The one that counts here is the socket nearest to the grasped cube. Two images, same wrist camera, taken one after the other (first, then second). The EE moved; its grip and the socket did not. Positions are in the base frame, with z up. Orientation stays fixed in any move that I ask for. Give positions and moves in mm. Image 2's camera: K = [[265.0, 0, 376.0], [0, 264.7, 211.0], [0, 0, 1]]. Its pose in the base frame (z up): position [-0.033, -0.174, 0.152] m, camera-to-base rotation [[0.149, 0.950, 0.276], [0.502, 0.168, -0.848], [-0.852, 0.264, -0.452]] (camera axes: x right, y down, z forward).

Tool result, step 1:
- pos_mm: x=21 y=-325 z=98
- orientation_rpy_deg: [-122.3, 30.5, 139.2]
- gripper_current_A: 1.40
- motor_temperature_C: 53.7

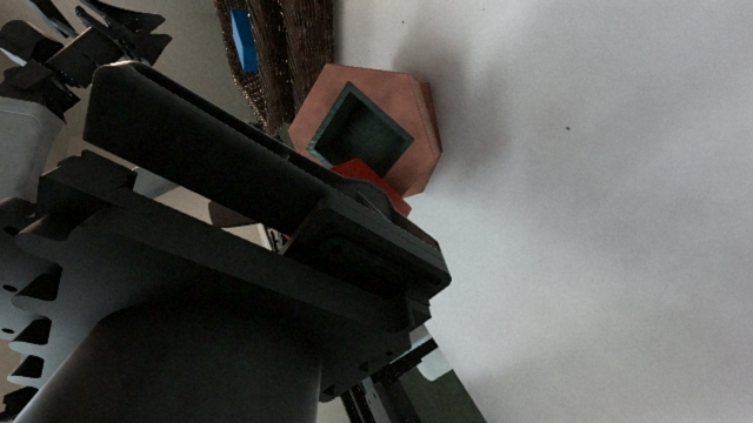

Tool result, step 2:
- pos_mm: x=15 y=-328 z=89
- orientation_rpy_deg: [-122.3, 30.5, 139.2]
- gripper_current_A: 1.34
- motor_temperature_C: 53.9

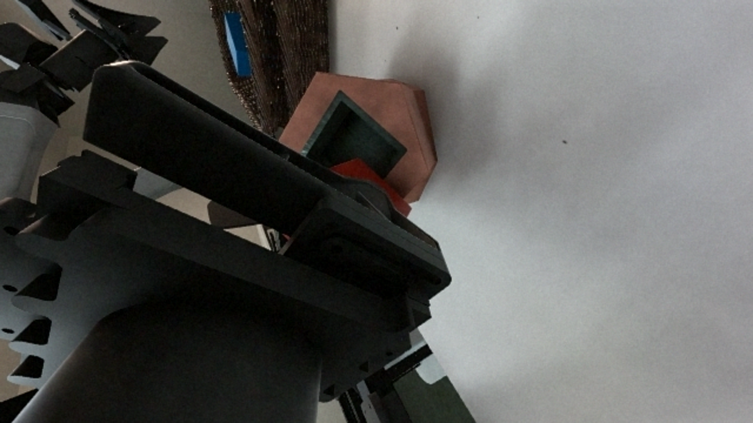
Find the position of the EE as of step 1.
x=21 y=-325 z=98

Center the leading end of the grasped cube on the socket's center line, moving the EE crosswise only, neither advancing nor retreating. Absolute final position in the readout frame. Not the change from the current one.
x=-22 y=-334 z=94
